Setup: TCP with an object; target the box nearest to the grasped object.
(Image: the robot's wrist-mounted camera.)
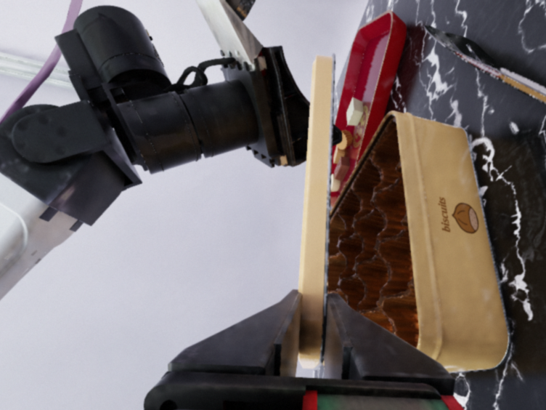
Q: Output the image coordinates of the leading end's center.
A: [323, 245]

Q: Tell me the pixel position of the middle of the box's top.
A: [352, 263]

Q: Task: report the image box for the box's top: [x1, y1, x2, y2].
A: [322, 95, 425, 377]

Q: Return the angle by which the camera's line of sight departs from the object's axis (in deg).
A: 88.3°

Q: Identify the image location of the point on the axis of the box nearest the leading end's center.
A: [315, 259]

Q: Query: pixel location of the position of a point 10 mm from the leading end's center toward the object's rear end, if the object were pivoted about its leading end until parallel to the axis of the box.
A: [310, 243]

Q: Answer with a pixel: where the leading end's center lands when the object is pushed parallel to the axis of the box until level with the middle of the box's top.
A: [362, 250]

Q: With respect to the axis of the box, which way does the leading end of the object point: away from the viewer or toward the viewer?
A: toward

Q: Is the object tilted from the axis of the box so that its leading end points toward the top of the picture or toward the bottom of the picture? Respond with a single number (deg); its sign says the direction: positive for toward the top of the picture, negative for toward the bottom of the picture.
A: 4.0

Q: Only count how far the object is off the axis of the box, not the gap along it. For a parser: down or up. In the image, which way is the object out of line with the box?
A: up

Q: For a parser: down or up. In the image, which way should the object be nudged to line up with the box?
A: down

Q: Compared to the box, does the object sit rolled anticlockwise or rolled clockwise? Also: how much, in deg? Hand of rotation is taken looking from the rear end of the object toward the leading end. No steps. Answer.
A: clockwise, 3.2°

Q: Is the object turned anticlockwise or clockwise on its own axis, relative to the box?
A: clockwise

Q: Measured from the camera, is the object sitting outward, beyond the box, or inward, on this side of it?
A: Inward

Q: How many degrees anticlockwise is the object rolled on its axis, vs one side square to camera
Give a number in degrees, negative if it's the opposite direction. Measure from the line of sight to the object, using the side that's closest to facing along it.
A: 23.8

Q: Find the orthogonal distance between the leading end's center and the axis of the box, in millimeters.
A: 22.4 mm

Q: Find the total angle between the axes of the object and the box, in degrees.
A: 13.5°
